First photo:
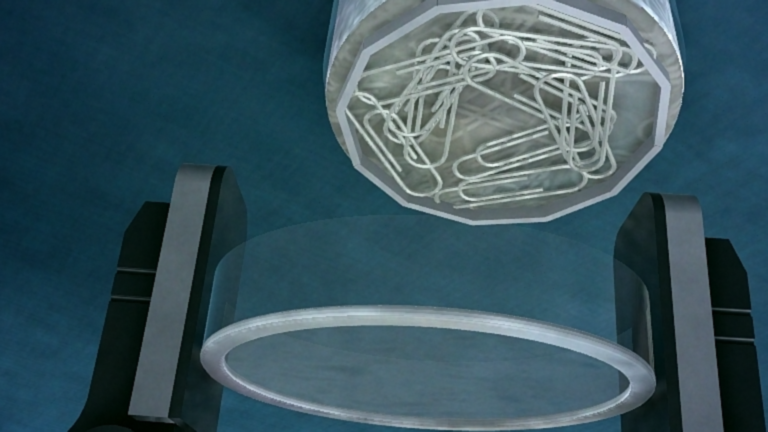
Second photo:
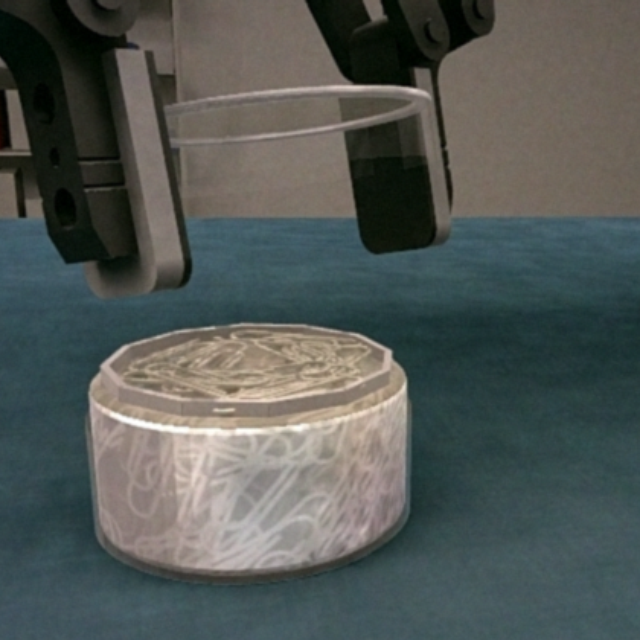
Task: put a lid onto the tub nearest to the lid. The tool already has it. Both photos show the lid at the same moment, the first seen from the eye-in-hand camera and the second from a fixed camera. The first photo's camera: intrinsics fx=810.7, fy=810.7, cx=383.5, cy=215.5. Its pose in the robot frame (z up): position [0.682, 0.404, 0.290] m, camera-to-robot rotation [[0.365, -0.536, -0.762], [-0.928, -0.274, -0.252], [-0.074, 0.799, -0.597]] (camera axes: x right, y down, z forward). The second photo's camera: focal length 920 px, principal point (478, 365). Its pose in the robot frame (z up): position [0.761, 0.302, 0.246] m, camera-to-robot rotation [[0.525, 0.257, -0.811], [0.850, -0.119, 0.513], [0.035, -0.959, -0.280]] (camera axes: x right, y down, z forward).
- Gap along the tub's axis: 33.1 mm
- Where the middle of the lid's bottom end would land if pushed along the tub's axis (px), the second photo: (285, 344)
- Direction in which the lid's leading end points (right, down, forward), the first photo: [0.07, -0.90, 0.42]
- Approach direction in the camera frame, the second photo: [-0.04, 0.96, 0.28]
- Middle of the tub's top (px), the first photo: (499, 129)
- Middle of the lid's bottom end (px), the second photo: (281, 179)
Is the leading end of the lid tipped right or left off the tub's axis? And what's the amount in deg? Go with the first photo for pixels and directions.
1° right
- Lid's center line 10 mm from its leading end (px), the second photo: (273, 126)
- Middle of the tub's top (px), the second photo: (253, 357)
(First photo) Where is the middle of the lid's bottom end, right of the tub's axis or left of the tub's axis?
Left
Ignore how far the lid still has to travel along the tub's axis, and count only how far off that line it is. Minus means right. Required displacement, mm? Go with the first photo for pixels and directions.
-10.6 mm
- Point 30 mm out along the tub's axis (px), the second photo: (247, 200)
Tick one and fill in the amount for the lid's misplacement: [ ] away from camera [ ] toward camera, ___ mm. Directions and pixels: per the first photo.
Away from camera, 1.7 mm
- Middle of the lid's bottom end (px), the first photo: (427, 305)
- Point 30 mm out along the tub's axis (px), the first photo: (502, 282)
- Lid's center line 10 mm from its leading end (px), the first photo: (424, 373)
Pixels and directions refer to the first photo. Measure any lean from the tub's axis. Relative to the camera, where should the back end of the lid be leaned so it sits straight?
Toward the camera
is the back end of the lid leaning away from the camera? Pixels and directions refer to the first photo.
yes
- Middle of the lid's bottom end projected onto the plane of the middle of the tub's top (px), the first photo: (435, 135)
